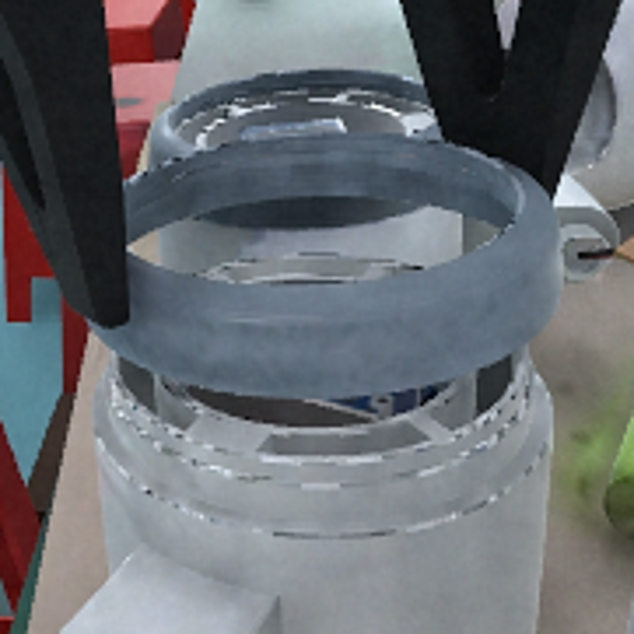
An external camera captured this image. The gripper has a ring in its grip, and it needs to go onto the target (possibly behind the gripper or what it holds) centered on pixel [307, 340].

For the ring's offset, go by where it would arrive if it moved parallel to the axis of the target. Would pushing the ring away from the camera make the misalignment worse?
Yes

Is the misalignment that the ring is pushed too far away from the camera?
Yes

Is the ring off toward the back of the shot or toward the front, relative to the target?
Toward the back
